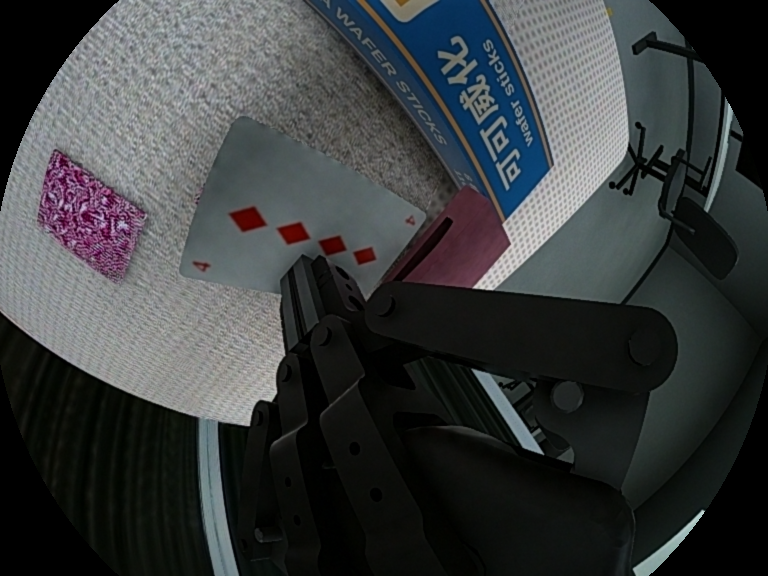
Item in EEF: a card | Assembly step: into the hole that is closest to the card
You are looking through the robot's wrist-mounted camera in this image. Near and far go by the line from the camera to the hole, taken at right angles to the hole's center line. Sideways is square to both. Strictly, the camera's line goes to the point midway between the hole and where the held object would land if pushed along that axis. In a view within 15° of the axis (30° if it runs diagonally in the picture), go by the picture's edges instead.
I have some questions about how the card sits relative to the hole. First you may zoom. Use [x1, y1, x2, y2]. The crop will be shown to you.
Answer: [170, 10, 610, 450]
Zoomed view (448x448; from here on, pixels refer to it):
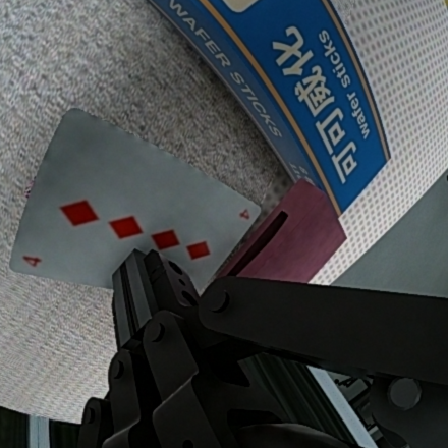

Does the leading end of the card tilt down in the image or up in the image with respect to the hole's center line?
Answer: Up

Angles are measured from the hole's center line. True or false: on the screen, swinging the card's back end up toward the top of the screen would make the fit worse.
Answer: False

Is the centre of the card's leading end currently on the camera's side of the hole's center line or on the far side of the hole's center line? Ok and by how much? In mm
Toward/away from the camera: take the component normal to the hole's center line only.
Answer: 7.7 mm to the far side

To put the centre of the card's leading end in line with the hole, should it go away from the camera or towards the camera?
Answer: Towards

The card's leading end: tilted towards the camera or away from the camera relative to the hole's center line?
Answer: Towards

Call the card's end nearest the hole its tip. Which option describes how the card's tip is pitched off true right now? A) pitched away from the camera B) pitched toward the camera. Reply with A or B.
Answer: B

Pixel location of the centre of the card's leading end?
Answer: (225, 258)

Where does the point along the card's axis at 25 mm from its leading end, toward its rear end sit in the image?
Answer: (185, 244)

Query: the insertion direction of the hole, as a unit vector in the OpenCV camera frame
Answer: [0.57, 0.18, 0.80]

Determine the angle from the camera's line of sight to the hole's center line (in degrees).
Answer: 33.2

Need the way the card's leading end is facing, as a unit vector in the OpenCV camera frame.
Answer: [0.66, 0.15, 0.73]

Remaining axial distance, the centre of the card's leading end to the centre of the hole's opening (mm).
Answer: 3.4 mm
